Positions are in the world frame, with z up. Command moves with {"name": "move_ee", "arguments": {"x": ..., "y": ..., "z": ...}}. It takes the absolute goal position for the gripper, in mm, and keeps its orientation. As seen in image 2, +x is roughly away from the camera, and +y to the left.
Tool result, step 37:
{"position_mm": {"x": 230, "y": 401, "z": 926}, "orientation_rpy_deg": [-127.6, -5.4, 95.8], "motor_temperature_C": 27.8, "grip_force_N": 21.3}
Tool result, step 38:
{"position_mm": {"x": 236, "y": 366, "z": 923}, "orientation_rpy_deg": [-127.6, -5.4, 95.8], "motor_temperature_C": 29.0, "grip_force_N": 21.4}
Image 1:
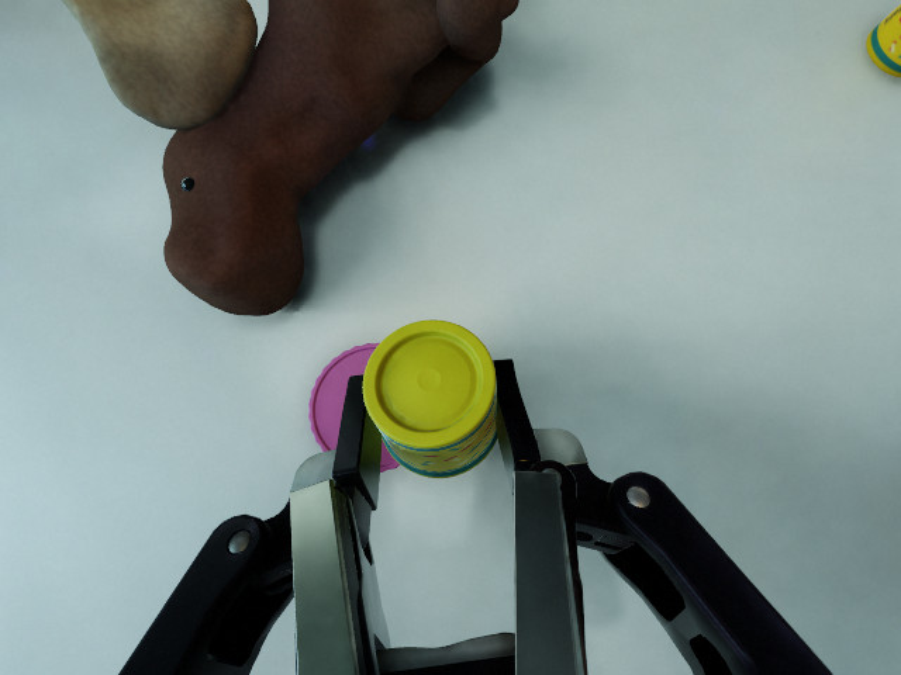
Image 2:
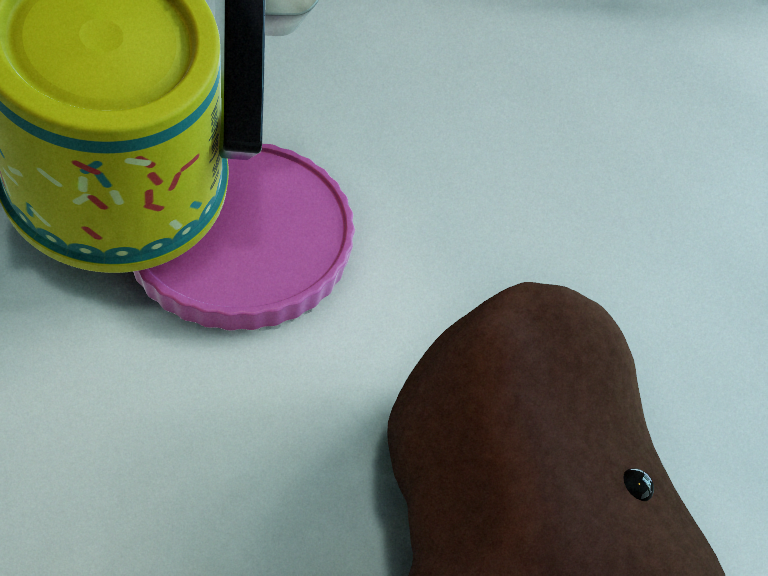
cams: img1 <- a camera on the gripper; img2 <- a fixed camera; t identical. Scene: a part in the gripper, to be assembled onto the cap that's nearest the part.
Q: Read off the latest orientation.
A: [-127.6, -5.4, 95.8]
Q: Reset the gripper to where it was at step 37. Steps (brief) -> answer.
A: Now at {"x": 236, "y": 366, "z": 923}
Move by {"x": -6, "y": 35, "z": 3}
x: 236 - 6 = 230
y: 366 + 35 = 401
z: 923 + 3 = 926
So: {"name": "move_ee", "arguments": {"x": 230, "y": 401, "z": 926}}
